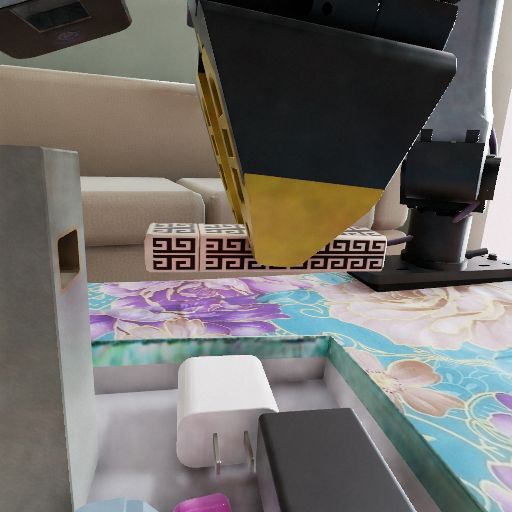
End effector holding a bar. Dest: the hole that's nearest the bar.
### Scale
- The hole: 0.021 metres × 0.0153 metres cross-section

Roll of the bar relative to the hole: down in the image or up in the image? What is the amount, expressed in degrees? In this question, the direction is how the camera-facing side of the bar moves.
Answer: down, 2.7°

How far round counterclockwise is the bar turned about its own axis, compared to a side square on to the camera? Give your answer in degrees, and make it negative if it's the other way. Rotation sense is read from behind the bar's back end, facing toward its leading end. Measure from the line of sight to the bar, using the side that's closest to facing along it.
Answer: 14.7

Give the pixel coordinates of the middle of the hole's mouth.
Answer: [69, 257]

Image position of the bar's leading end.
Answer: [146, 246]

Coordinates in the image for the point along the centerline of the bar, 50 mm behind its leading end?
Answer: [294, 247]

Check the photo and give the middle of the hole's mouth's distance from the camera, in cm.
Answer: 13.3 cm

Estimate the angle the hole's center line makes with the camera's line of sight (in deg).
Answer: 74.5°

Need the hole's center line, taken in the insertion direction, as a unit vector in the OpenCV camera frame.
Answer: [-0.98, 0.01, -0.19]

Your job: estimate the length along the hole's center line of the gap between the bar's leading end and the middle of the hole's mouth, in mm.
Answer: 23.8 mm

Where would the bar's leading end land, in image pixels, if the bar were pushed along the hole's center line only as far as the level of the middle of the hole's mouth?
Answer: [68, 246]

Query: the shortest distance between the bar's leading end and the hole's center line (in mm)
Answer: 3.8 mm
